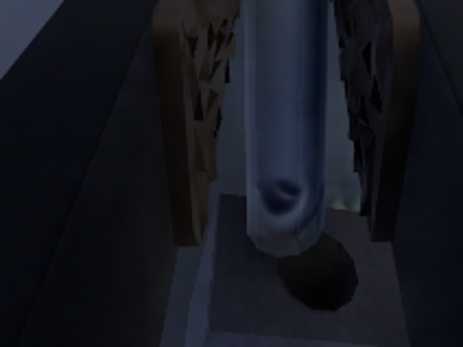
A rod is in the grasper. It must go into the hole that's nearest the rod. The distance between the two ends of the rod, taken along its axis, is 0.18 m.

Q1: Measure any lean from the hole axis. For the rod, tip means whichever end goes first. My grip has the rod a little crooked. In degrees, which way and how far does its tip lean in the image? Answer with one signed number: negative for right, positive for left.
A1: -13°
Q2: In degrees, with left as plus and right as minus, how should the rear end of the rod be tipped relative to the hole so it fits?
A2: -13°
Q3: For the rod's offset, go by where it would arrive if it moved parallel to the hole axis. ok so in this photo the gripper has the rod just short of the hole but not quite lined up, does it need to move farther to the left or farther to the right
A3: farther to the right
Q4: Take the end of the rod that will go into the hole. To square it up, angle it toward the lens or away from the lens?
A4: Toward the lens
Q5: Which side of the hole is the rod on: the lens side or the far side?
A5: the far side
